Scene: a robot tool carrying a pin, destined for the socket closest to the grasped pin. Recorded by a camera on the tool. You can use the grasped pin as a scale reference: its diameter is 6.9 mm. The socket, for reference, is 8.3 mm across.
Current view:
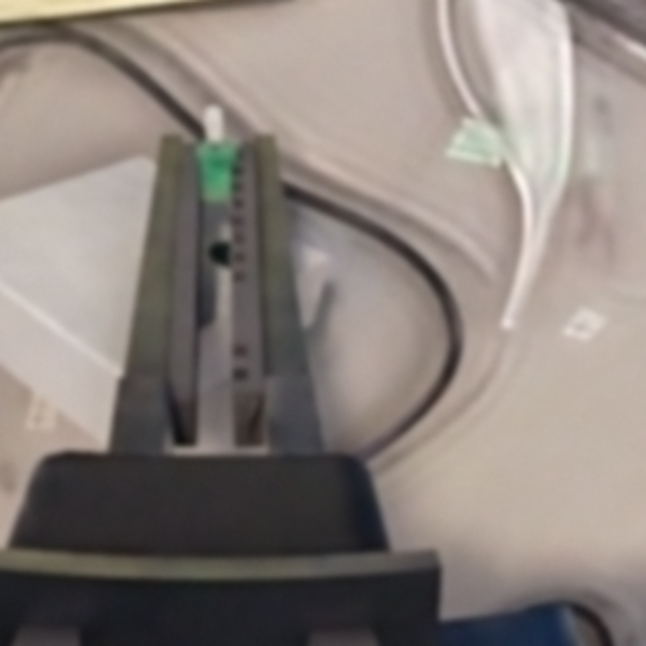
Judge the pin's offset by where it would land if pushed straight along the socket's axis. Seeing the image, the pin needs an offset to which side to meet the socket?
The right

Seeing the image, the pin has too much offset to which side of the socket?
The left

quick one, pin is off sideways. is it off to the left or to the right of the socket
to the left

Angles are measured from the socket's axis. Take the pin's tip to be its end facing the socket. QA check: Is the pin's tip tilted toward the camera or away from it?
The tip is tilted 12° away from the camera.

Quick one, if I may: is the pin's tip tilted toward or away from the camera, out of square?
Away

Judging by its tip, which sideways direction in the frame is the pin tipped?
Right

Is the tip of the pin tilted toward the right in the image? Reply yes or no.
yes

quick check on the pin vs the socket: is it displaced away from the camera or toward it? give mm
away from the camera, 2 mm

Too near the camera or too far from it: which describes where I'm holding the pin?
Too far from it.
